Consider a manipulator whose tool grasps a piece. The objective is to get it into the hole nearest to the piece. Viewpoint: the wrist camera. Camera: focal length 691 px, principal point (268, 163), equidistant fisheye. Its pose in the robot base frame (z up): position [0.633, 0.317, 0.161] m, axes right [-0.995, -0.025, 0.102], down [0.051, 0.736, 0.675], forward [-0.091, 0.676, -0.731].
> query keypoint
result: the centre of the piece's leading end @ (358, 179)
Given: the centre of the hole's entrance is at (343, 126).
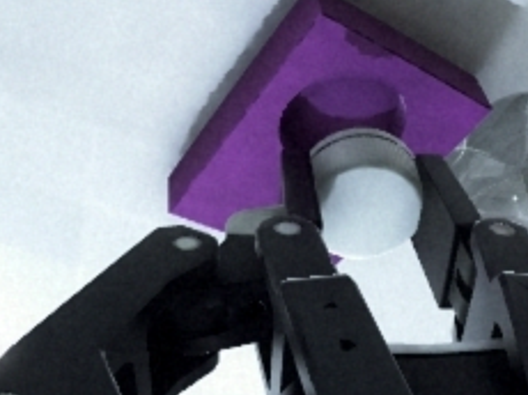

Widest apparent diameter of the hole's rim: 130 px
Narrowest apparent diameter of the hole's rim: 98 px
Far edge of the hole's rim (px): (356, 170)
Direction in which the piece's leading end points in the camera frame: [0.00, -0.54, 0.84]
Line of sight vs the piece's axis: 35°
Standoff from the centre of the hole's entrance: 21.8 mm
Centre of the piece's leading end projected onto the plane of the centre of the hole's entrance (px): (343, 124)
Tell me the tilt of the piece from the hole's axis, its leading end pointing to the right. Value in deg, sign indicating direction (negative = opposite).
3
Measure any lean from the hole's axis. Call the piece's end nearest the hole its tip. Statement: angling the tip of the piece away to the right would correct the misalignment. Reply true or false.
false
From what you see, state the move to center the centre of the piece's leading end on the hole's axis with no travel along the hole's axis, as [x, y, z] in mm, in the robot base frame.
[-0.2, 0.5, 0.0]
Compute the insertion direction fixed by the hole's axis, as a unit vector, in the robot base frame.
[0.00, 0.00, -1.00]
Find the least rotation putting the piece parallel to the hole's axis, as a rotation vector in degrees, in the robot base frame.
[-10, -6, 0]
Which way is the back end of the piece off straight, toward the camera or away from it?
Toward the camera, by 11°.
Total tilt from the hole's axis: 12°
